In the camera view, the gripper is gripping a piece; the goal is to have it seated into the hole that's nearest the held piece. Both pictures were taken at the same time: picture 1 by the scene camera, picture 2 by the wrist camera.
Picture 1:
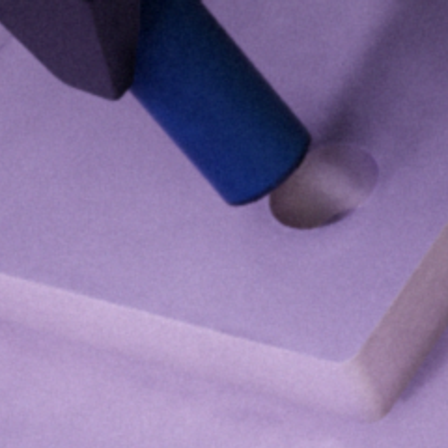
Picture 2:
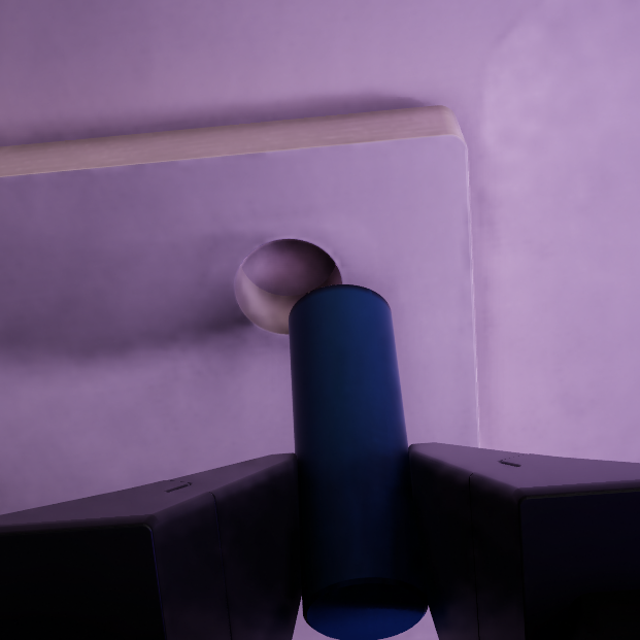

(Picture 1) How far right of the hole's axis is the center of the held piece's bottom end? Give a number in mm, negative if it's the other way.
-6.0

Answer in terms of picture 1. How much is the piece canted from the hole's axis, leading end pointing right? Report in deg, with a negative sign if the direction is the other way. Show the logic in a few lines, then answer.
Leading end at (269, 169)
20 mm back along its center line: (184, 69)
If it were straight, that would be at (218, 70)
The difference has a component of 30.9 px left
At about 7.15 px/mm, that's 30.9 / 7.15 = 4.3 mm
Its tail end leans asin(4.3 / 20) = 12° that way, so its leading end points right
=> 12

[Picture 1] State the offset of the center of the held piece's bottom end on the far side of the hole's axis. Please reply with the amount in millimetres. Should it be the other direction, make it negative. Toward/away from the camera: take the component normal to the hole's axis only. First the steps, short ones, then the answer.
Picture 1: leading end at (269, 169), hole at (323, 185)
Picture 2: leading end at (339, 316), hole at (288, 287)
Let g be the gap along the axis, d the offset away from picture 1's camera, and s the offset to the right in picture 1
s ≈ -6.0 mm
In picture 1 it looks 5.6 mm out along the axis: 0.76 g + 0.64 d + 0.01 s = 5.6
In picture 2 it looks 7.8 mm across the axis (right is positive): -0.55 d - 0.83 s = 7.8
Solving: g = 11.8 mm, d = -5.1 mm
=> -5.1

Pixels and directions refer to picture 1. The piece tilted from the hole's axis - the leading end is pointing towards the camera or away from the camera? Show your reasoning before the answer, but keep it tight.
If it were straight, the piece would be seen about 51° from end-on
It's seen about 68° from end-on
Its tail end leans 68 - 51 = 17° away from the camera, so its leading end points towards the camera
=> towards
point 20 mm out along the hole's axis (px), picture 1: (276, 90)
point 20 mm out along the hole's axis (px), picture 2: (289, 349)
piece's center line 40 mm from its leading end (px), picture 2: (360, 546)
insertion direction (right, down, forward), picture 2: [-0.02, -0.43, 0.90]
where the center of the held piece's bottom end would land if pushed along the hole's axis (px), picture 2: (336, 282)
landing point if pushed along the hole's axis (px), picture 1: (296, 223)
